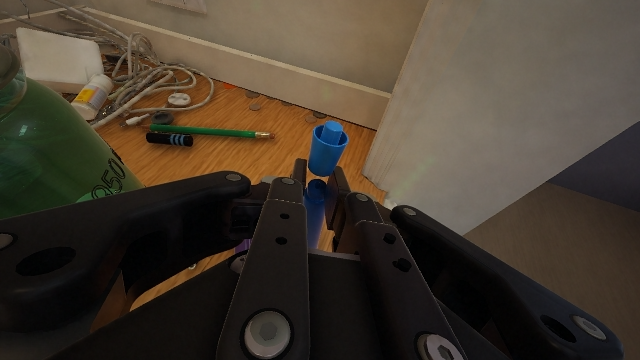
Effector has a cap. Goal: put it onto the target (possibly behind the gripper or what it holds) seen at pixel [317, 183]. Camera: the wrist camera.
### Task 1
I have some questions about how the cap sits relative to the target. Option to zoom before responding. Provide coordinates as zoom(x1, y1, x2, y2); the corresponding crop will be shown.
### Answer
zoom(270, 110, 370, 210)
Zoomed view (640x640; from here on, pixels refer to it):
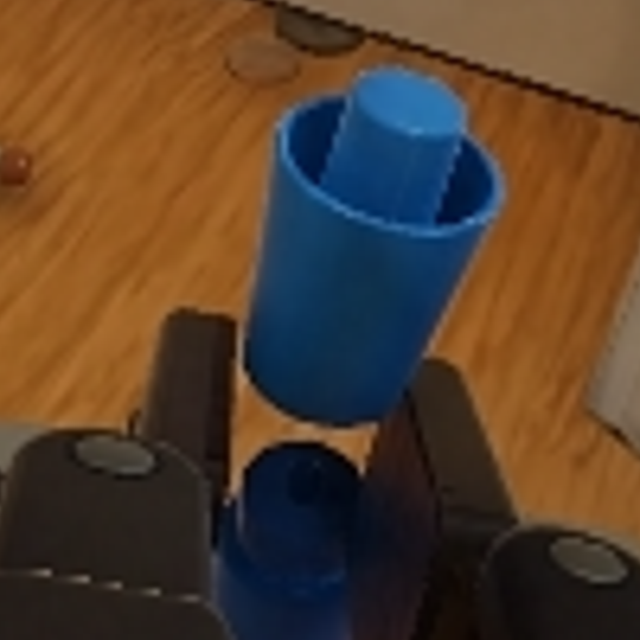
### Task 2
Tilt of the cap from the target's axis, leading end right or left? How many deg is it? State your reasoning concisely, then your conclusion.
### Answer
Leading end at [322, 370]
20 mm back along its center line: [383, 182]
If it were straight, that would be at [350, 194]
The difference has a component of 31.6 px right
At about 13.21 px/mm, that's 31.6 / 13.21 = 2.4 mm
Its top leans asin(2.4 / 20) = 7° that way, so its leading end points left
Final answer: 7° left
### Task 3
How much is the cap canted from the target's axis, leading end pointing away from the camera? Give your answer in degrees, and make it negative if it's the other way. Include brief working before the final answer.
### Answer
If it were straight, the cap would be seen about 42° from end-on
It's seen about 49° from end-on
Its top leans 49 - 42 = 7° farther from the camera, so its leading end points closer to the camera
Final answer: -7
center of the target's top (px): [306, 468]
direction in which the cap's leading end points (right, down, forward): [-0.23, 0.68, 0.69]
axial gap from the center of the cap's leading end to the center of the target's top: 14.3 mm
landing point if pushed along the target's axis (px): [306, 471]
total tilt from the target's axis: 10°
